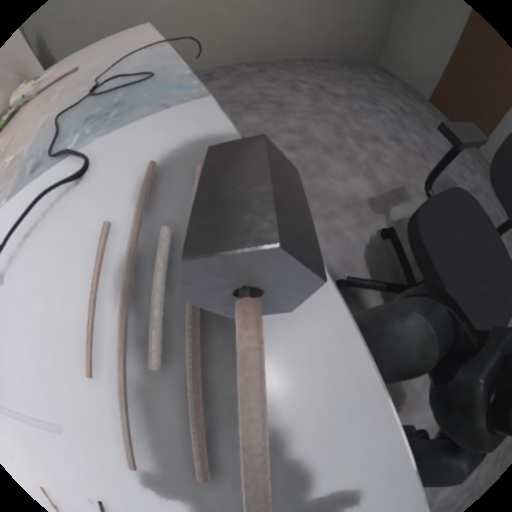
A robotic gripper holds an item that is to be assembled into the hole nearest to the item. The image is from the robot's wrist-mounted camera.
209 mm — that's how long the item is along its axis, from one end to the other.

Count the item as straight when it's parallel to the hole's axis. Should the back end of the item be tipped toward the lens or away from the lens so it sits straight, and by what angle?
Toward the lens, 6°
